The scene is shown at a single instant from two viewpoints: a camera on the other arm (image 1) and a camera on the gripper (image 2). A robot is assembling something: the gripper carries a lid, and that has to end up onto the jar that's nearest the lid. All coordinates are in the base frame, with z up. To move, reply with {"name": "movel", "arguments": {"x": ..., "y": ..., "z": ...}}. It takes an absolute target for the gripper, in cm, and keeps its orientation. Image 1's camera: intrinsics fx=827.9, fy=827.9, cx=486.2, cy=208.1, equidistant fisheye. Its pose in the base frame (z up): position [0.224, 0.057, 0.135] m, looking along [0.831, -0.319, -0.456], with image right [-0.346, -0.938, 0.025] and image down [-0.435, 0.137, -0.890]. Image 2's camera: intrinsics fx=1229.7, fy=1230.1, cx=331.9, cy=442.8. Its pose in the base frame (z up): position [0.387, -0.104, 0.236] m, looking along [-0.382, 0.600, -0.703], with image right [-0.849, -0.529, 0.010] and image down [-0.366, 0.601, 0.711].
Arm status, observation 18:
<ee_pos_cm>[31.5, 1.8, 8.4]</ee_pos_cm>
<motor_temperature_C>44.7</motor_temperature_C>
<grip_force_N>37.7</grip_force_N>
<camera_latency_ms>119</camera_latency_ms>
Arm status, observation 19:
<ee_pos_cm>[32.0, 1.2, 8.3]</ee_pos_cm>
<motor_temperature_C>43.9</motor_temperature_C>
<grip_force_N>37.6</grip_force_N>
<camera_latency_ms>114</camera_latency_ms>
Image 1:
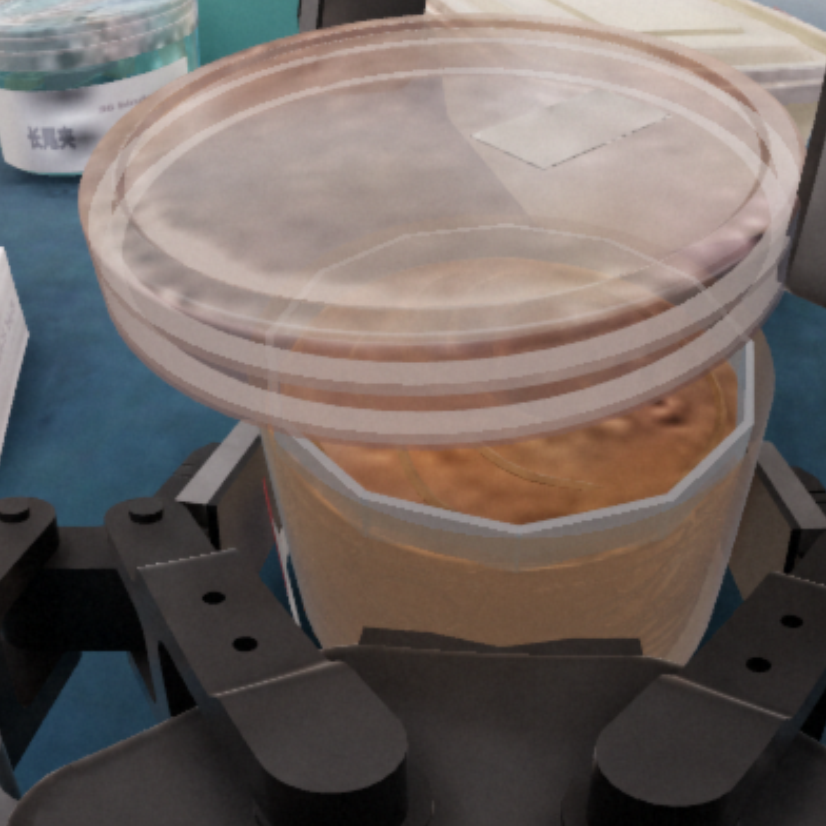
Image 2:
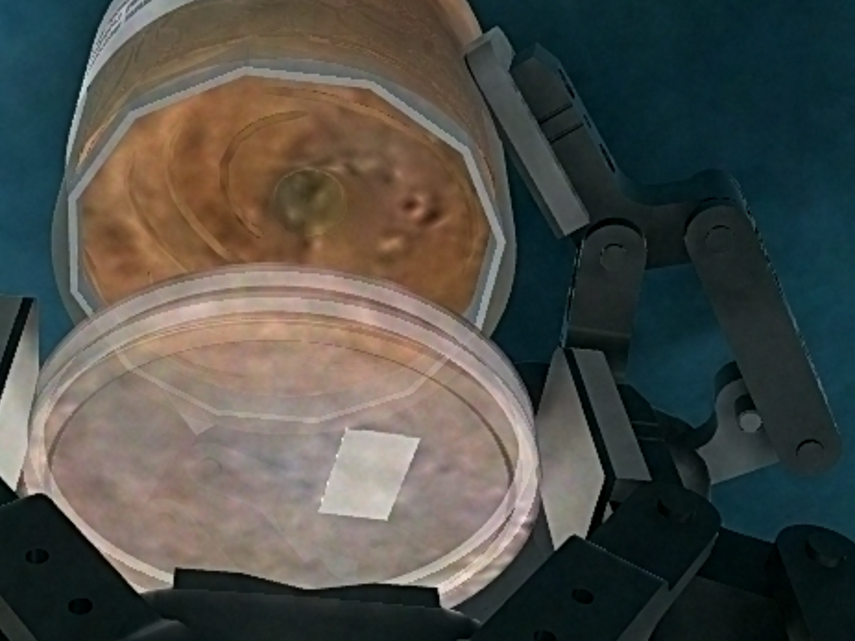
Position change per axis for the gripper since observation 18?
[0.5, -0.6, -0.1]
